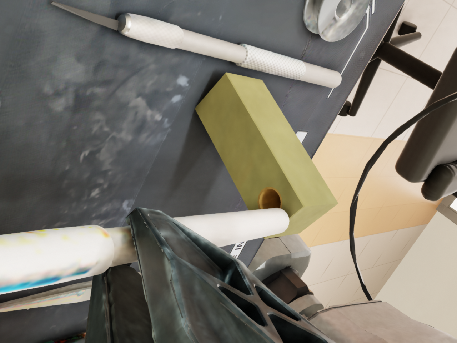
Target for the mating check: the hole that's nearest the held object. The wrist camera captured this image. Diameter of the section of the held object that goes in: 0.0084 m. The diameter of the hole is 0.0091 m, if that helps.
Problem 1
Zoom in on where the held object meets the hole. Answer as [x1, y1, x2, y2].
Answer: [180, 120, 340, 280]
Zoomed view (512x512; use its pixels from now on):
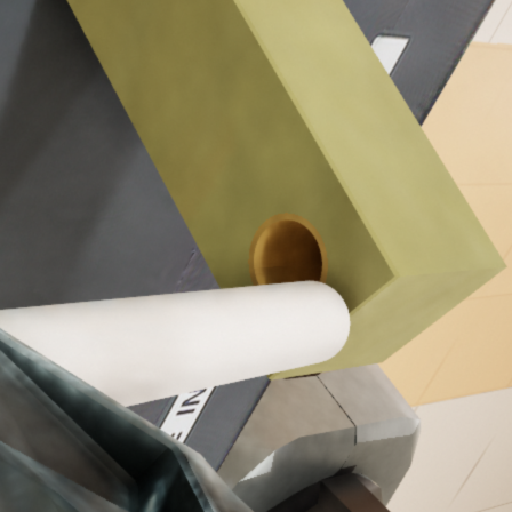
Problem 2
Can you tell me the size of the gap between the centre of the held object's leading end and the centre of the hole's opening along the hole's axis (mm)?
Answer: 2.2
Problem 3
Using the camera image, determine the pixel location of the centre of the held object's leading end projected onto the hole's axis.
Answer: (274, 263)
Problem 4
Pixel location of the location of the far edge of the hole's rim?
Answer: (253, 266)
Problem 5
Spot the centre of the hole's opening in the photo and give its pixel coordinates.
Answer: (287, 262)
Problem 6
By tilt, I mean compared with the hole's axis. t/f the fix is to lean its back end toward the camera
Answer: false
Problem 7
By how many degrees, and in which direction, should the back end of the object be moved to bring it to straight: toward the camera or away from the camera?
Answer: 17°, away from the camera
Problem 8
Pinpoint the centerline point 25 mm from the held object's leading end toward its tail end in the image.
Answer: (213, 337)
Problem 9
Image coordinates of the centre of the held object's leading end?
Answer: (311, 321)
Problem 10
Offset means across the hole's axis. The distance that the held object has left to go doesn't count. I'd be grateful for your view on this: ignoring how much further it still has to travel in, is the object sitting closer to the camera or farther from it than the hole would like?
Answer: closer
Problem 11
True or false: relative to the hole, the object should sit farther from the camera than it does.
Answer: True
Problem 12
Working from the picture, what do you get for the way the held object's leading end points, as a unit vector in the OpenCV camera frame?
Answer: [0.43, 0.03, 0.90]
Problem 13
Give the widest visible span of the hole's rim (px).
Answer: 86
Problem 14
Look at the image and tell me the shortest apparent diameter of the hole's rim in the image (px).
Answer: 68
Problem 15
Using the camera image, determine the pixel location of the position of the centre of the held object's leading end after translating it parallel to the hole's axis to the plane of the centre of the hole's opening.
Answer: (324, 320)
